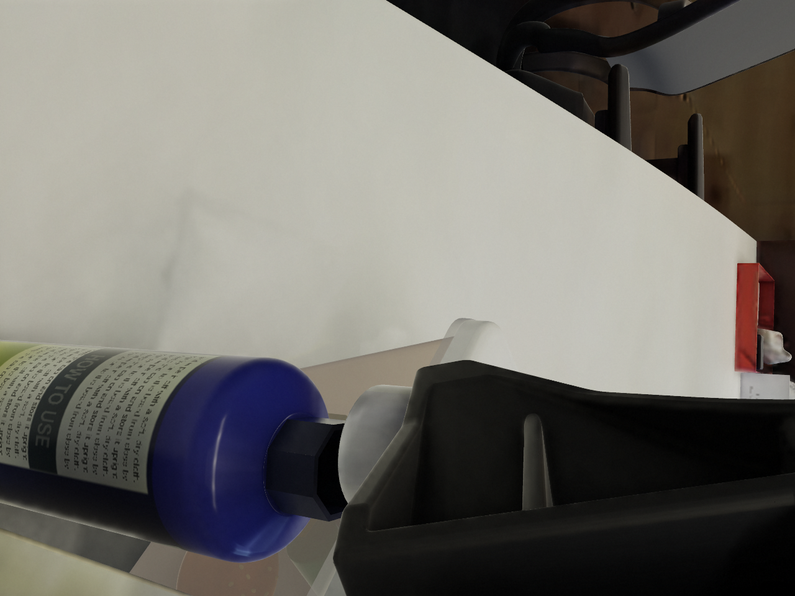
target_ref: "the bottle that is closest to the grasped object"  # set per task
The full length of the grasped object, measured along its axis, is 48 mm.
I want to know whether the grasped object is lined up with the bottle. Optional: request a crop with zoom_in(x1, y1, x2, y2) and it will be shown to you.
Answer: zoom_in(190, 306, 480, 596)
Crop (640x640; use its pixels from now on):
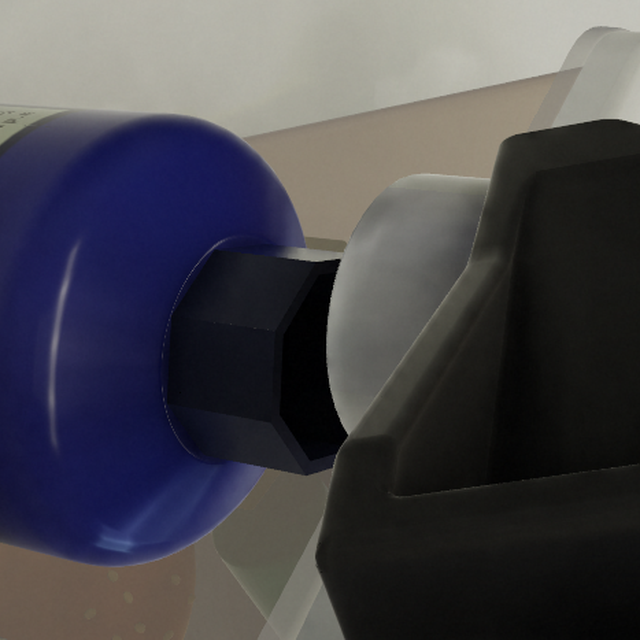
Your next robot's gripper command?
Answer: Shift the grasped object 6.0 mm down in the image and 3.5 mm farther from the camera. Then push it straight on.
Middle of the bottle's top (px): (336, 363)
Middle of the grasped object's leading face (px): (407, 315)
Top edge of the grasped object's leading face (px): (428, 174)
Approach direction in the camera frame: [-0.85, -0.01, 0.53]
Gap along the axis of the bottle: 10.1 mm
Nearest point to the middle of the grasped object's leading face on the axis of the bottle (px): (416, 376)
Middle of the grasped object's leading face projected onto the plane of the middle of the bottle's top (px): (326, 304)
